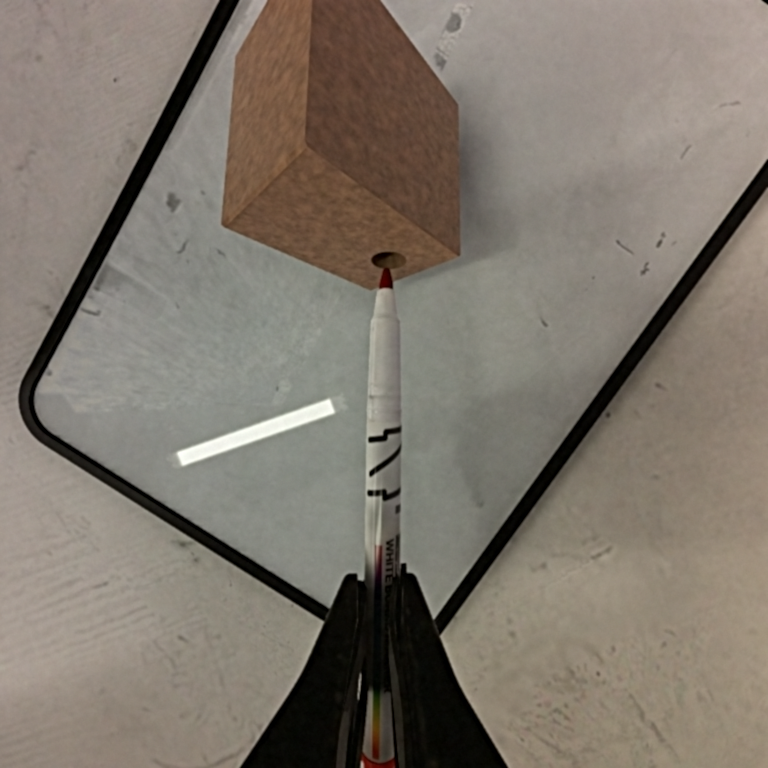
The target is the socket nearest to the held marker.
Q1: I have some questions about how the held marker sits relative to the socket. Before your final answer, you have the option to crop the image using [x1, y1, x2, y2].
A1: [280, 210, 480, 410]
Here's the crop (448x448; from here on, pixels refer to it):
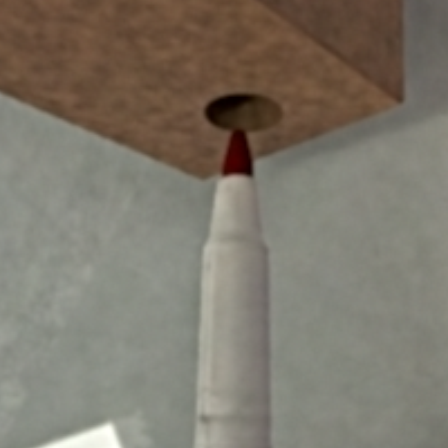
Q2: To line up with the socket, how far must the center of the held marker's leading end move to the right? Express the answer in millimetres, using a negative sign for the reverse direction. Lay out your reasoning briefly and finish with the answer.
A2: Leading end at (238, 130), socket at (243, 113)
Gap along the axis ≈ 2.2 mm
Pushed straight in, it lands at (238, 114)
Its miss has a component of 4.8 px to the left
Scale that way ≈ 8.19 px/mm
Offset = 4.8 / 8.19 = 0.6 mm
Answer: 0.6
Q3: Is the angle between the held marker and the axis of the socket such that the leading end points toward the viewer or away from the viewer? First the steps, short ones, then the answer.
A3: If it were straight, the held marker would be seen about 63° from end-on
It's seen about 67° from end-on
Its rear end leans 67 - 63 = 4° away from the viewer, so its leading end points toward the viewer
Answer: Toward
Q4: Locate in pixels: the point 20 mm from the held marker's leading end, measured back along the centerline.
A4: (236, 293)
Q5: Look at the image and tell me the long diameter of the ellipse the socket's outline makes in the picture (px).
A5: 80
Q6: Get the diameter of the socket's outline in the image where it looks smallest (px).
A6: 39
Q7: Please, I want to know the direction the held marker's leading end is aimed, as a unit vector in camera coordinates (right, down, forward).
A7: [0.01, -1.00, 0.06]
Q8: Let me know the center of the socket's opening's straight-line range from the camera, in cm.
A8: 9.8 cm
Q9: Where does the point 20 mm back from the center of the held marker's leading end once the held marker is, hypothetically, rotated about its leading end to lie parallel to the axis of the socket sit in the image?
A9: (235, 290)
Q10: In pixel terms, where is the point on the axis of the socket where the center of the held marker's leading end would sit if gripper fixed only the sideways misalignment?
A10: (243, 130)
